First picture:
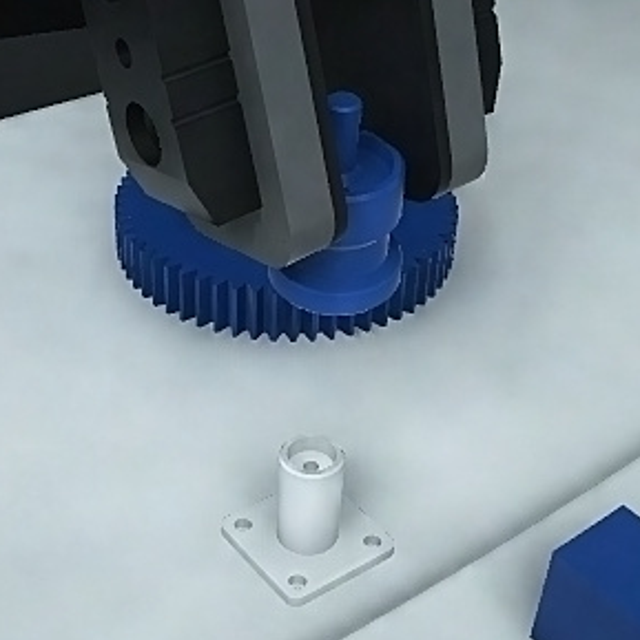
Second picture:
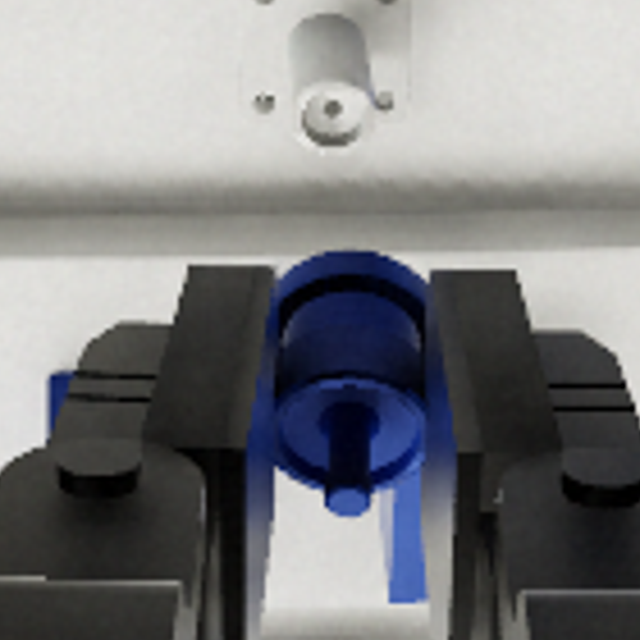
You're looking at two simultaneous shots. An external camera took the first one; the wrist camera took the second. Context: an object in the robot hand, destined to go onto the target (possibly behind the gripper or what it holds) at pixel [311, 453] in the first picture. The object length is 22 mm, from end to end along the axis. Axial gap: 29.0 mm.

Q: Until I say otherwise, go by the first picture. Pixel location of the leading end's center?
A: (334, 273)

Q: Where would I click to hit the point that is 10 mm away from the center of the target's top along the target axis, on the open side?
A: (315, 393)

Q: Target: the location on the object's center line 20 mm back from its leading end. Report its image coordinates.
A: (342, 120)

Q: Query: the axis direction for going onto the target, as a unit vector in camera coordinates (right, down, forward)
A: [-0.04, 0.86, 0.51]

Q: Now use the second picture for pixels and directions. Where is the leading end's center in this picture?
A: (351, 314)

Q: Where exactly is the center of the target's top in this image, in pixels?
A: (334, 119)

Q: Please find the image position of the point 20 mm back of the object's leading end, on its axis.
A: (348, 481)

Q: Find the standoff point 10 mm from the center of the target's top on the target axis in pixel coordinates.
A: (340, 172)

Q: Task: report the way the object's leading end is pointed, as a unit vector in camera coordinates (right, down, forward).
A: [0.00, -0.51, 0.86]

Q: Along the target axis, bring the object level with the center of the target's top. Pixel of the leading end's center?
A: (330, 142)

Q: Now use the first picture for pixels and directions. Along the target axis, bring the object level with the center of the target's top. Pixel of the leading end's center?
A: (322, 466)

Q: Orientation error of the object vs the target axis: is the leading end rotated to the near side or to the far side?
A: far side

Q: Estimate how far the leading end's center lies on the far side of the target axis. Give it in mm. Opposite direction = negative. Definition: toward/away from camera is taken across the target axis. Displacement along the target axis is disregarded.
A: -2.2
